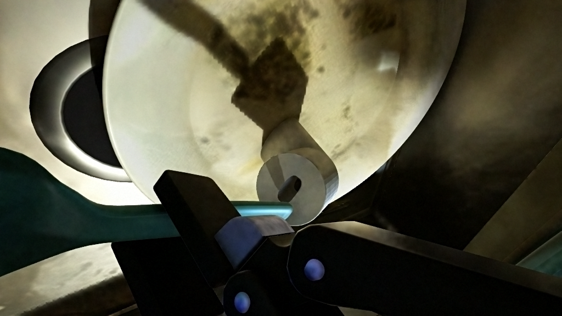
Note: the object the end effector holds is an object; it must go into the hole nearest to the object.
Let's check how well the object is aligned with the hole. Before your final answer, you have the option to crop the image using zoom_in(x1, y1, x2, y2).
zoom_in(210, 150, 350, 290)
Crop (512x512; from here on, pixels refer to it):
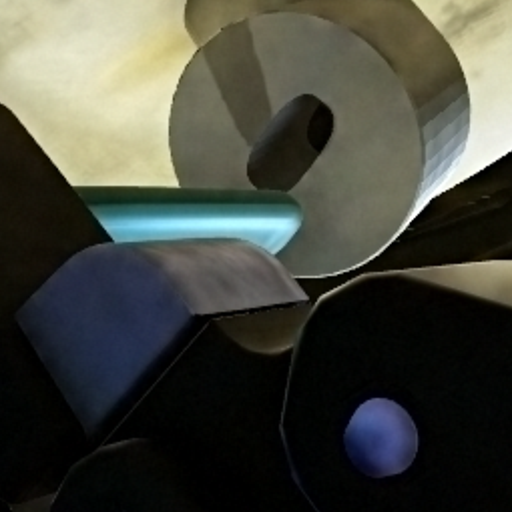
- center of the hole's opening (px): [289, 145]
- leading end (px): [286, 228]
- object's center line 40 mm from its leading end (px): [160, 236]
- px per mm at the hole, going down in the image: 5.8
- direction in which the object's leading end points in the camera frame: [0.44, 0.14, 0.89]
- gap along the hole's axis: 2.3 mm
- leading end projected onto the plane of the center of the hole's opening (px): [291, 224]
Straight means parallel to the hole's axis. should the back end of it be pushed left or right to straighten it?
right
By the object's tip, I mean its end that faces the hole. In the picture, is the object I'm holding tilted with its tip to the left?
No
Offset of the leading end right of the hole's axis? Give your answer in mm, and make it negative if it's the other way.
0.4
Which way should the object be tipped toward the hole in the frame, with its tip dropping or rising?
rising
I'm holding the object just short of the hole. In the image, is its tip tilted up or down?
Down
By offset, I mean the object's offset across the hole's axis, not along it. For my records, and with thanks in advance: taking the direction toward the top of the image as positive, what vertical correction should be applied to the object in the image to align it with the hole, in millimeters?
+13.7 mm
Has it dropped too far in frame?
Yes
